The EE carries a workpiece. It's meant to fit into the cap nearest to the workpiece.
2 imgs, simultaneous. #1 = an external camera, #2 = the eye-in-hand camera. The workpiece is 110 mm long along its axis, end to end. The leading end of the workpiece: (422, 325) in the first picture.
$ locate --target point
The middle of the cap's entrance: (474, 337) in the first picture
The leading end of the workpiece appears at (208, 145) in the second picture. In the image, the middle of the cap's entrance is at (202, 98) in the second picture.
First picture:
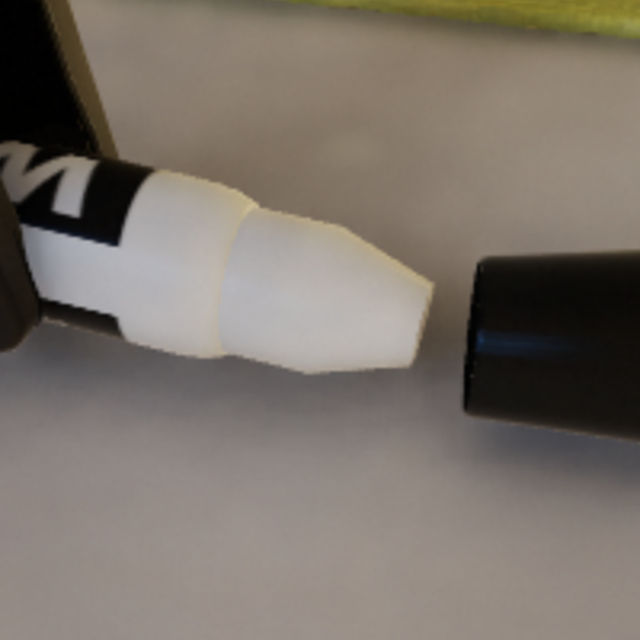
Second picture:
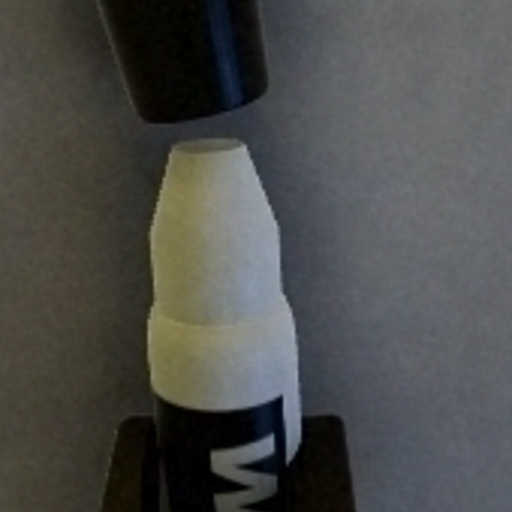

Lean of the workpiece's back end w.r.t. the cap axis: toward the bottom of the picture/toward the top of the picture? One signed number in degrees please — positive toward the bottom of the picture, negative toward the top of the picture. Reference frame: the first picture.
-10
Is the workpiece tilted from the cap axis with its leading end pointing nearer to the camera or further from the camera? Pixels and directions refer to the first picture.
Nearer
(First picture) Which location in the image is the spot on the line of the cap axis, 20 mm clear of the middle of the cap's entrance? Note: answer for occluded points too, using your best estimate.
(272, 326)
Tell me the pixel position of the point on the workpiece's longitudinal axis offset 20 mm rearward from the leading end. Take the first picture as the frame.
(229, 278)
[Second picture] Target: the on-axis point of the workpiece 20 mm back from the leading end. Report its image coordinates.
(219, 311)
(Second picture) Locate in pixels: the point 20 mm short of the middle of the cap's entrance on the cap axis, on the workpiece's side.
(242, 260)
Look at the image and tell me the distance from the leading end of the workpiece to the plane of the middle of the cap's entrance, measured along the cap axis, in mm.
5 mm
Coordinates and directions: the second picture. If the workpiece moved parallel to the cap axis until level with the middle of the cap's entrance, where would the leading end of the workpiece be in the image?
(197, 101)
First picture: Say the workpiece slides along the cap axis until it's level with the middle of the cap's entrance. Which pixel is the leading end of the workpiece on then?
(475, 328)
